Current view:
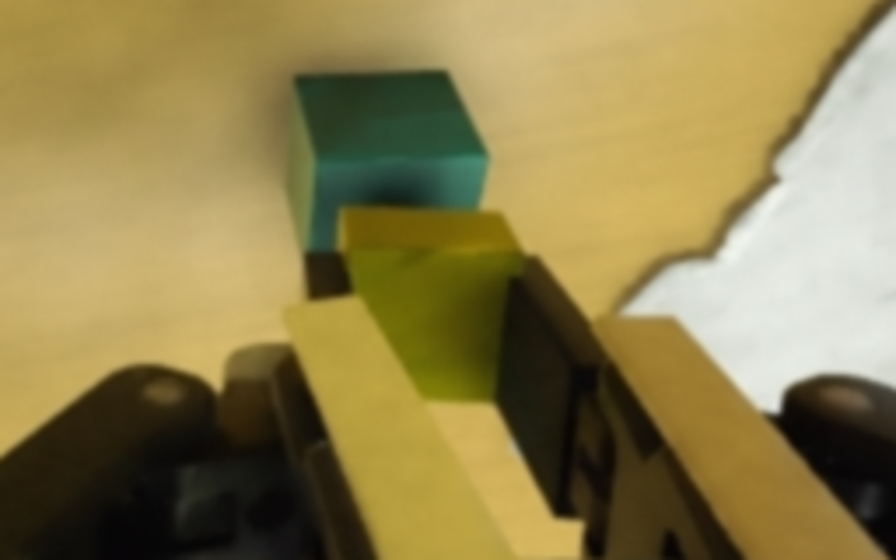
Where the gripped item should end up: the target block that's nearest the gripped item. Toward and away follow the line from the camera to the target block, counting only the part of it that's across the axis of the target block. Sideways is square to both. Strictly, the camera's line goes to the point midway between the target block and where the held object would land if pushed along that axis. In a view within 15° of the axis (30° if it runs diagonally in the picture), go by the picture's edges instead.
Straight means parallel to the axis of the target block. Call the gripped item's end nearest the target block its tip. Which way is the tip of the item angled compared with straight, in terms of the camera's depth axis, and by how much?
Away from the camera, 17.0°
